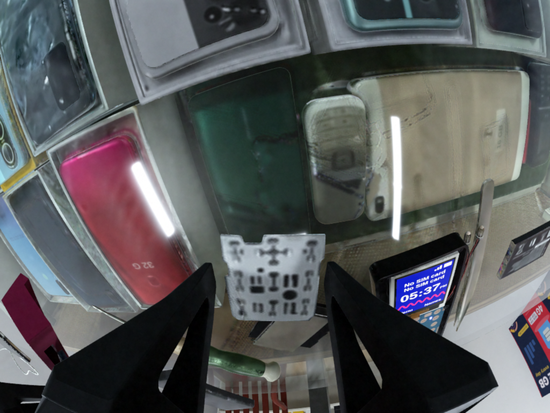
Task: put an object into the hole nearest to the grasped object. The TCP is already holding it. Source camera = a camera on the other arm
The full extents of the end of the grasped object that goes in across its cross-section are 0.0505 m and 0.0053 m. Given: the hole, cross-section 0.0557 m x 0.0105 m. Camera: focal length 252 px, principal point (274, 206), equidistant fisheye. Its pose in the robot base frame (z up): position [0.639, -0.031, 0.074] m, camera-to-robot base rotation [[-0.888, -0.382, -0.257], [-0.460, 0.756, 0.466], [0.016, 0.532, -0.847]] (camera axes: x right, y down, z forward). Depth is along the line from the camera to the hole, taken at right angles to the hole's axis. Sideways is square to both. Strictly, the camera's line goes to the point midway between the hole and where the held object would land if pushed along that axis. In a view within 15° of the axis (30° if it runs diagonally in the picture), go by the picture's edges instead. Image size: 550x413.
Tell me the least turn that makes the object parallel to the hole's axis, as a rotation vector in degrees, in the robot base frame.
[0, -7, 0]

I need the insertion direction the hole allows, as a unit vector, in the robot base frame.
[0.92, 0.00, -0.39]

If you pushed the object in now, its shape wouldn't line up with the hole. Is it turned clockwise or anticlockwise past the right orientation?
It's turned clockwise past it.

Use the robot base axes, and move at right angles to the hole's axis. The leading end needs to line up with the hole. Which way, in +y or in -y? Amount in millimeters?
Unclear from this view: somewhere between 5.0 mm -y and 5.0 mm +y. A closer look or another angle would help.

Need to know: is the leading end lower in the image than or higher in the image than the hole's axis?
higher

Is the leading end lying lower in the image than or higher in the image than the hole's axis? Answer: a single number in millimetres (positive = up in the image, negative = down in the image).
3.7

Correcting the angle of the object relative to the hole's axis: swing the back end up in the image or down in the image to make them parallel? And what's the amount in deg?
6.7 deg up
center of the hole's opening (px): (56, 358)
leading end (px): (62, 360)
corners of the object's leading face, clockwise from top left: (56, 351), (61, 348), (67, 367), (63, 370)
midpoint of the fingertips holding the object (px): (95, 398)
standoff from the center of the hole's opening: 5.0 mm
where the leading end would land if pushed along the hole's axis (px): (58, 355)
